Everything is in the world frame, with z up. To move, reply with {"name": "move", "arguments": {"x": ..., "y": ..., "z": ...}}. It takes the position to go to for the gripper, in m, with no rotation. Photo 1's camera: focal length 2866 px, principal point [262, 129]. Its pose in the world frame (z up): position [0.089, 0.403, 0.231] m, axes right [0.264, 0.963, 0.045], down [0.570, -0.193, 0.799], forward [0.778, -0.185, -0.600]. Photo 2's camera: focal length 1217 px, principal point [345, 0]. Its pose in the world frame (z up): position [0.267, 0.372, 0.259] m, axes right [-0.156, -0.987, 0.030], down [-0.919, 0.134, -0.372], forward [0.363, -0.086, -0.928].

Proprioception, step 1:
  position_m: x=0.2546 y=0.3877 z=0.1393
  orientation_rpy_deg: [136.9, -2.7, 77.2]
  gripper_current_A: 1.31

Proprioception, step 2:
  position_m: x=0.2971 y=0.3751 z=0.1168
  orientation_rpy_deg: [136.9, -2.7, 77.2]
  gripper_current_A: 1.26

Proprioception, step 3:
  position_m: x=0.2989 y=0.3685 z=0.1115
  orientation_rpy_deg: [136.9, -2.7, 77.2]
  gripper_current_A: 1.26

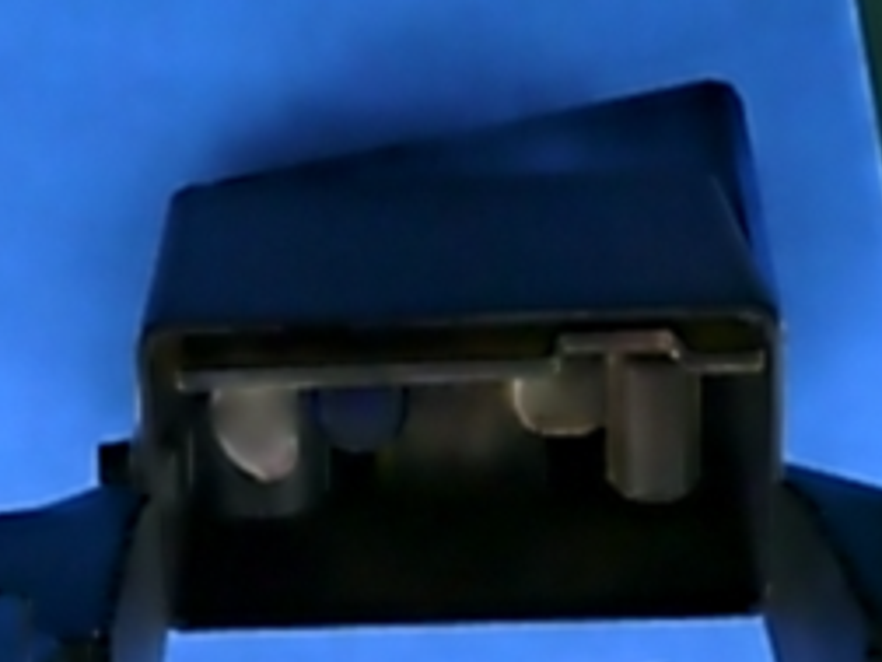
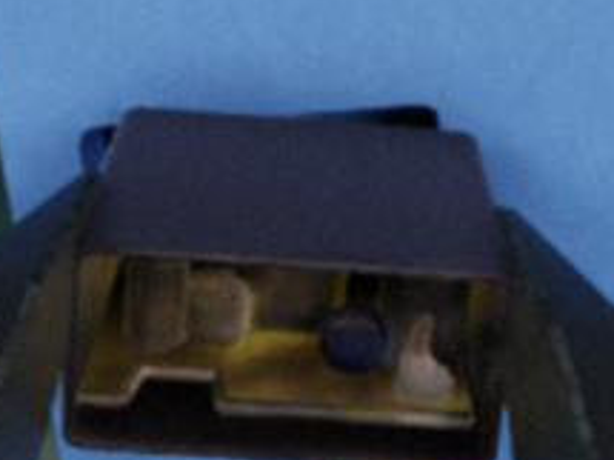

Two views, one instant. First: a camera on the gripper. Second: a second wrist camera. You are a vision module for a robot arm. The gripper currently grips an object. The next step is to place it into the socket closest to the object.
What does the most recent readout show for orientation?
[136.9, -2.7, 77.2]
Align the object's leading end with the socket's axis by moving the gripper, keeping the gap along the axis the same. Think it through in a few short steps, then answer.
Now at x=0.2989 y=0.3685 z=0.1115
Move by x=-0.0008 y=0.0043 z=-0.0015
x: 0.2989 - 0.0008 = 0.2981
y: 0.3685 + 0.0043 = 0.3728
z: 0.1115 - 0.0015 = 0.1100
Final answer: {"name": "move", "arguments": {"x": 0.2981, "y": 0.3728, "z": 0.1100}}
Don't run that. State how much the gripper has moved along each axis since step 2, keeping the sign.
x=0.0018 y=-0.0066 z=-0.0053
